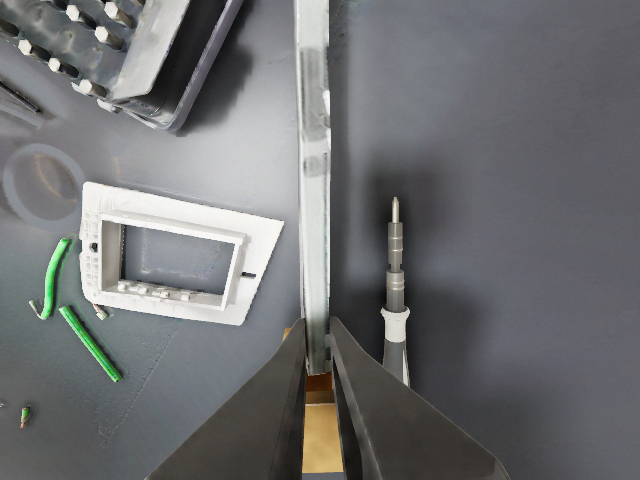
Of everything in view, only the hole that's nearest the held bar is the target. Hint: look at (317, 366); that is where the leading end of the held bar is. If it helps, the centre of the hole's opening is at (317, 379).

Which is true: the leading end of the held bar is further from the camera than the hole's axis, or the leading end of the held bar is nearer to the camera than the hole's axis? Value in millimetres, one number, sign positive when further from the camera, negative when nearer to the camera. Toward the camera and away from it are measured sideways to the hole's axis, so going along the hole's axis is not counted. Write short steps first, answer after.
Leading end at (317, 366), hole at (317, 379)
Gap along the axis ≈ 2.9 mm
Pushed straight in, it lands at (317, 372)
Its miss has a component of 6.8 px further from the camera
Scale that way ≈ 1.58 px/mm
Offset = 6.8 / 1.58 = 4.3 mm
Answer: 4.3
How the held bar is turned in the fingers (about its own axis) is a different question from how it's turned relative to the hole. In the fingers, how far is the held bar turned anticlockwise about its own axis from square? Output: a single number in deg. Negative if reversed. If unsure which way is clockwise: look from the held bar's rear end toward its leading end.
10
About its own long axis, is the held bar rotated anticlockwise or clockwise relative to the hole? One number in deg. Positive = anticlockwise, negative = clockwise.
12
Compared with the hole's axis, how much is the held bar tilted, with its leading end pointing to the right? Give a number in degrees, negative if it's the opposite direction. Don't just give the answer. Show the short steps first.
Leading end at (317, 366)
50 mm back along its center line: (314, 259)
If it were straight, that would be at (312, 260)
The difference has a component of 2.1 px to the right
At about 2.42 px/mm, that's 2.1 / 2.42 = 0.9 mm
Its rear end leans asin(0.9 / 50) = 1° that way, so its leading end points to the left
Answer: -1
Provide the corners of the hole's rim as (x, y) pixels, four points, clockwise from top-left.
(304, 368), (331, 368), (332, 390), (302, 391)
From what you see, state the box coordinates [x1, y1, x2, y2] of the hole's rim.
[302, 368, 332, 391]
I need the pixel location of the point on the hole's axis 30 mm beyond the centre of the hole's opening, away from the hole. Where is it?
(314, 316)
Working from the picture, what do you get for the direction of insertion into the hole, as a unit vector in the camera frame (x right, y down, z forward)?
[0.04, 0.98, 0.21]
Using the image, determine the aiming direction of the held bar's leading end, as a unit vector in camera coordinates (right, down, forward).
[0.02, 0.98, 0.20]
